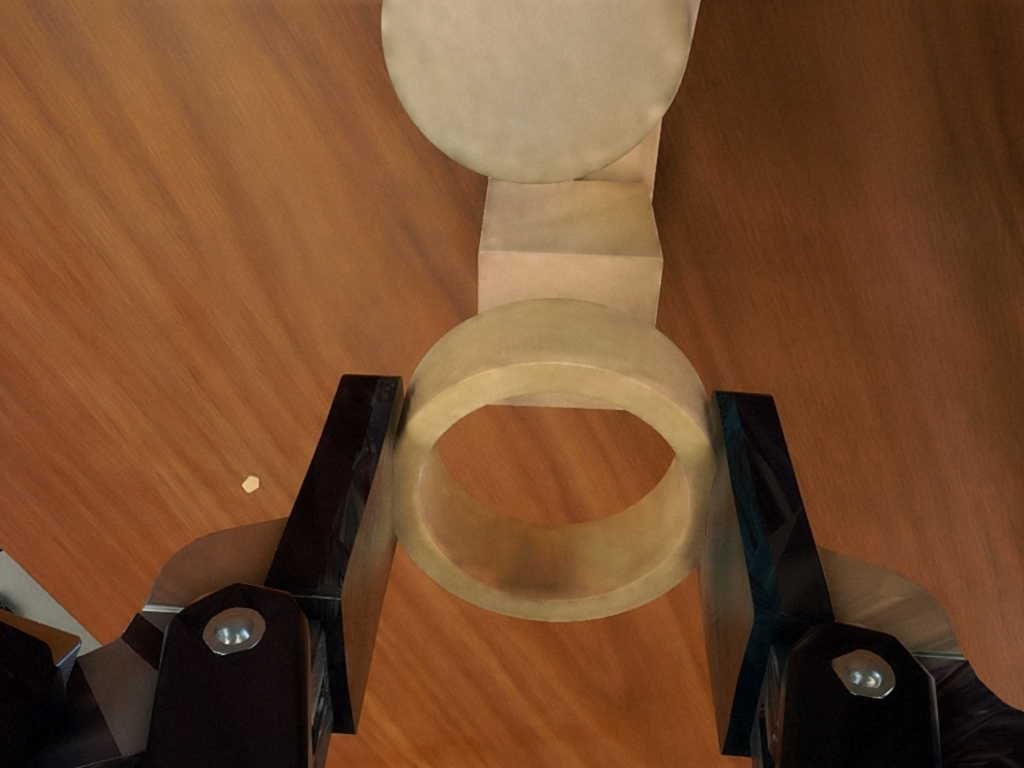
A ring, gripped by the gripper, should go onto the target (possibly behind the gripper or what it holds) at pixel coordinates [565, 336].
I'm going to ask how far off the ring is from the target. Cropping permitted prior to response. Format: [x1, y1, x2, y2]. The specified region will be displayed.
[280, 120, 790, 630]
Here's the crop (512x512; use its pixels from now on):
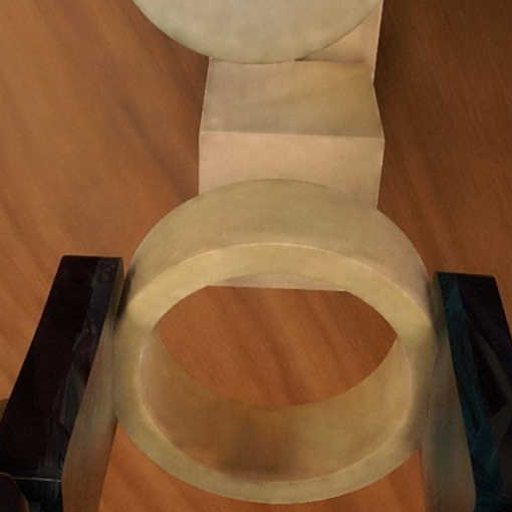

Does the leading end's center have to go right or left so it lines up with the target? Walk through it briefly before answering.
Leading end at (276,311), target at (286,217)
Gap along the axis ≈ 28.8 mm
Pushed straight on, it lands at (276,200)
Its miss has a component of 10.3 px left
Scale that way ≈ 6.36 px/mm
Offset = 10.3 / 6.36 = 1.6 mm
Answer: right

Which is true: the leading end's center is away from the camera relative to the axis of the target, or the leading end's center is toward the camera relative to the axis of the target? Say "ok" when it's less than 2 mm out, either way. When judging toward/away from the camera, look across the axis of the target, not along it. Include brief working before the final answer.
Leading end at (276,311), target at (286,217)
Gap along the axis ≈ 28.8 mm
Pushed straight on, it lands at (276,200)
Its miss has a component of 17.0 px toward the camera
Scale that way ≈ 5.46 px/mm
Offset = 17.0 / 5.46 = 3.1 mm
Answer: toward

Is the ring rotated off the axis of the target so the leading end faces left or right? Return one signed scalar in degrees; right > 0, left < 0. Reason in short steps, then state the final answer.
Leading end at (276,311)
10 mm back along its center line: (274,359)
If it were straight, that would be at (276,359)
The difference has a component of 1.8 px left
At about 8.13 px/mm, that's 1.8 / 8.13 = 0.2 mm
Its rear end leans asin(0.2 / 10) = 1° that way, so its leading end points right
Answer: 1

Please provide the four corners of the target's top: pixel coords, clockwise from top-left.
(197,132), (386,139), (367,294), (197,287)

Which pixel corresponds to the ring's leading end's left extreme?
(124,310)
